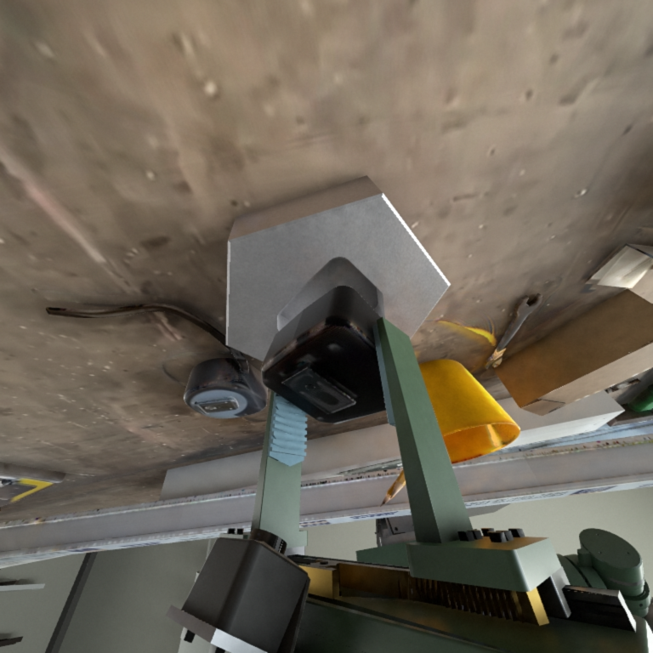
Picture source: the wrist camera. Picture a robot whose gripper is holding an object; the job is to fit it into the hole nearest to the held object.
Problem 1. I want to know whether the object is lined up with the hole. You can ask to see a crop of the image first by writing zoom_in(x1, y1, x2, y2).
zoom_in(220, 230, 440, 450)
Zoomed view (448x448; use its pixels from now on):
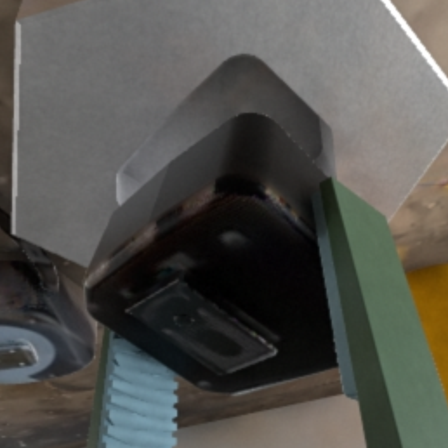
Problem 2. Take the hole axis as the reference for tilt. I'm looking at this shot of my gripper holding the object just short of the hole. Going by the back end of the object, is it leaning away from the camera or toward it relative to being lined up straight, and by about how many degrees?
Toward the camera, 5°
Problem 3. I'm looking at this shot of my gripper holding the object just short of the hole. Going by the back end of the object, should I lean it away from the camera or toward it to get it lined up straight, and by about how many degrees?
Away from the camera, 5°
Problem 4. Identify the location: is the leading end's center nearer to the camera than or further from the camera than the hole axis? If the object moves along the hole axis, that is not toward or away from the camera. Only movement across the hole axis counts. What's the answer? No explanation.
Nearer
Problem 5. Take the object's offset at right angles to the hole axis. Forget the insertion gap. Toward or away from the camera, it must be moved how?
Away from the camera
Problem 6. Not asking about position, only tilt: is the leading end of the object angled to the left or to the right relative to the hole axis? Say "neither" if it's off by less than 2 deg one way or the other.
Right
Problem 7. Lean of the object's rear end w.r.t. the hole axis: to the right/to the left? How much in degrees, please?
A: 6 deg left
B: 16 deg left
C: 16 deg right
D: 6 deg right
B
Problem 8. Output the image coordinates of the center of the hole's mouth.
[232, 175]
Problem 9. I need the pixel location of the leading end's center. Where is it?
[240, 240]
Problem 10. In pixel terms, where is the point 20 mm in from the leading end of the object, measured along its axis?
[230, 293]
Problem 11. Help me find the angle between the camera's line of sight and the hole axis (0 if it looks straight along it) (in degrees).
43
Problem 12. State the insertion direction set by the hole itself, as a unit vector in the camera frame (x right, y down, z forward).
[-0.12, -0.69, 0.71]
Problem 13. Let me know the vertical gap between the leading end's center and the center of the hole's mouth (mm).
35
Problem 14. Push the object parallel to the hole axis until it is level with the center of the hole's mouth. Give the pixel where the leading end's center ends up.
[224, 165]
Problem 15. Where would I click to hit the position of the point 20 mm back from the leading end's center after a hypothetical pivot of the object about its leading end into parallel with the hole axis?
[251, 295]
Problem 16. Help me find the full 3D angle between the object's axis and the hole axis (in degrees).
16
